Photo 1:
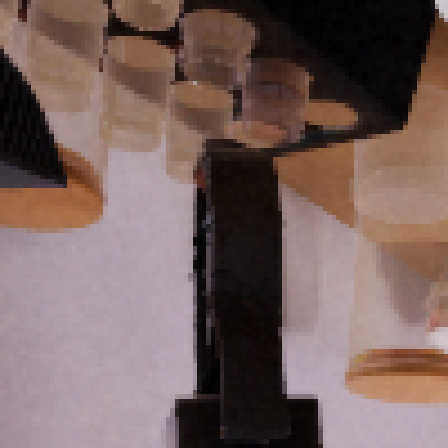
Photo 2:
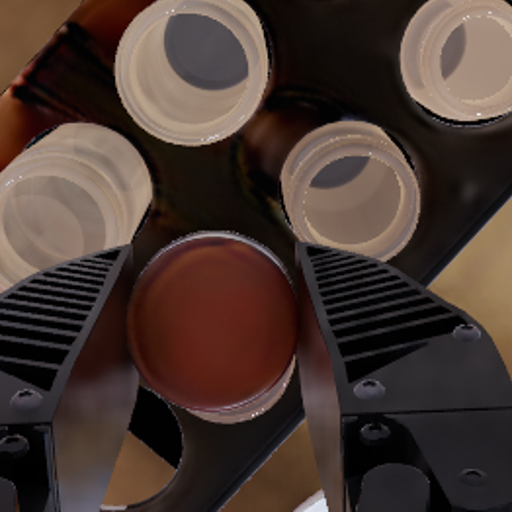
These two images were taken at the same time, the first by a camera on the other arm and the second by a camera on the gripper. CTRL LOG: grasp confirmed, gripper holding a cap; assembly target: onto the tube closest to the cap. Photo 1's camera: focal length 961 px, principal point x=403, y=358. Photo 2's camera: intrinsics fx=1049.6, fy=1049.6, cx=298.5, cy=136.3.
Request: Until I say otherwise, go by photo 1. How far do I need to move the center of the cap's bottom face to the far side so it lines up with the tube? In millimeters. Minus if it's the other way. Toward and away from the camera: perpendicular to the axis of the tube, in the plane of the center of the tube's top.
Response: +0.1

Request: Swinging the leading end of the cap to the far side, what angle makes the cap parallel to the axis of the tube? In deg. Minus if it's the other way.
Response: -2

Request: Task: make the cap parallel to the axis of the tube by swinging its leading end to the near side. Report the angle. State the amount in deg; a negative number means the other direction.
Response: +2

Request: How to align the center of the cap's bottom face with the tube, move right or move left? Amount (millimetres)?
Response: 14.2 mm right

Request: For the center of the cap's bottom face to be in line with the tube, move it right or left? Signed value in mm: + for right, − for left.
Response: +14.2

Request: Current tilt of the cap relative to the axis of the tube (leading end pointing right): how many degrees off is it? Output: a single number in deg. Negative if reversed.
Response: +11

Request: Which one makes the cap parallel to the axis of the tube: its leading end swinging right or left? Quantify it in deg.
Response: 11° left

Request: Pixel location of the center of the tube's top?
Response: x=271, y=133

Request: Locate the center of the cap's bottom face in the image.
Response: x=235, y=157

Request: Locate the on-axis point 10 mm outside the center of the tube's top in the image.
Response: x=269, y=154

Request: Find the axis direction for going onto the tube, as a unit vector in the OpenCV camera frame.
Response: [0.05, -0.97, 0.23]

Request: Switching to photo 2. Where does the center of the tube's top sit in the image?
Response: x=227, y=362

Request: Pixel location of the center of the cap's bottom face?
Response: x=214, y=315

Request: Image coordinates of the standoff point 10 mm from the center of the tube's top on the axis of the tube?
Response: x=225, y=381

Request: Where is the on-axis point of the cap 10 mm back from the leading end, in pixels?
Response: x=213, y=321

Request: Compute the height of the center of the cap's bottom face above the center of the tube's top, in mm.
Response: 13.6

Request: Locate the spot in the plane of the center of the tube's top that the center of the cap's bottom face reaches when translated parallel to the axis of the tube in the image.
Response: x=217, y=293

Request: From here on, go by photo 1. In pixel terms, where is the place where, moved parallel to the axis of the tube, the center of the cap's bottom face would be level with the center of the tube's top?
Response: x=238, y=128
